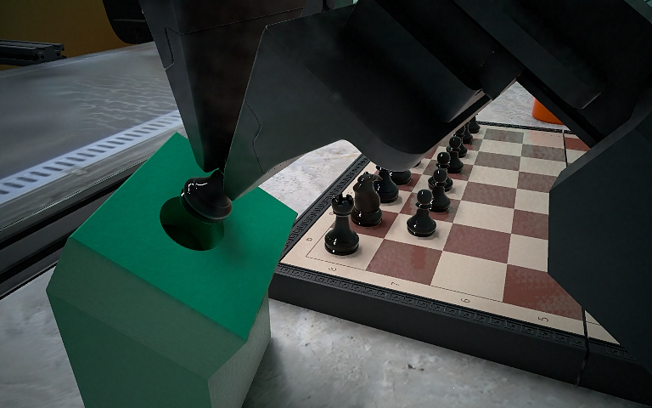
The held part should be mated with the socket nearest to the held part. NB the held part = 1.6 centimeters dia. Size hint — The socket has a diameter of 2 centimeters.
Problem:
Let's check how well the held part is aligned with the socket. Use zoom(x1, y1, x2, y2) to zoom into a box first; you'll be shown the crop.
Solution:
zoom(110, 130, 260, 280)
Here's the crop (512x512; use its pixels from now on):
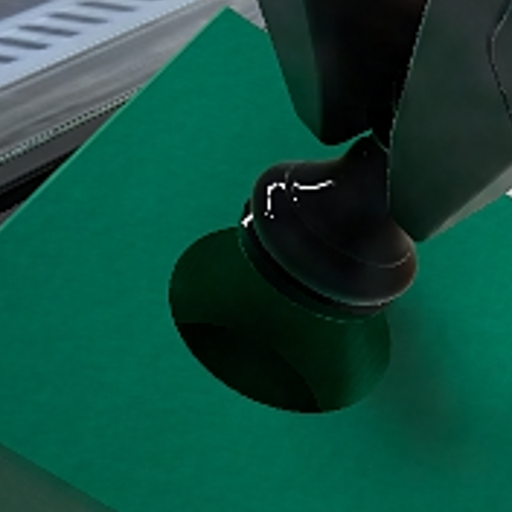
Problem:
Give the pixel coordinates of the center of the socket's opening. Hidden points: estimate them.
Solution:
(284, 316)
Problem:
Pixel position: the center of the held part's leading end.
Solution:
(310, 263)
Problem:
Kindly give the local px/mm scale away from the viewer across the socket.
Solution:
8.4
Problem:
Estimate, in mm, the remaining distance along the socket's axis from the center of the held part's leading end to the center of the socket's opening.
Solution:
1.9 mm
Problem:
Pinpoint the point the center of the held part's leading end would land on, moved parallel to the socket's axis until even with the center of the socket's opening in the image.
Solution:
(301, 277)
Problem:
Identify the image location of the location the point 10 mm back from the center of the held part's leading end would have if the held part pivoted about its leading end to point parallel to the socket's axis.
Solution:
(357, 192)
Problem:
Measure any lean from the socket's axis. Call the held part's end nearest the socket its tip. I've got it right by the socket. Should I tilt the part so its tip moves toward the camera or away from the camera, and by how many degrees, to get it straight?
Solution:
Tip away from the camera, 13°
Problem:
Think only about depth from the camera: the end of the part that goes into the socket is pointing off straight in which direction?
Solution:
Toward the camera
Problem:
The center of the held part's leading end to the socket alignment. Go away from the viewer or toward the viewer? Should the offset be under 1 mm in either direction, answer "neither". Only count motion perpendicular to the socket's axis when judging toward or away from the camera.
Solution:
toward
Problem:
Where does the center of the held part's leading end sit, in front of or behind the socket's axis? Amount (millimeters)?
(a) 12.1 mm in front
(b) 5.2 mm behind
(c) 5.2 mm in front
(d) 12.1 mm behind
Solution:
b
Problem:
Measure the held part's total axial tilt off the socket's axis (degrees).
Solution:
14 deg
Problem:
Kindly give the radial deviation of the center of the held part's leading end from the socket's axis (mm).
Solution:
5.3 mm
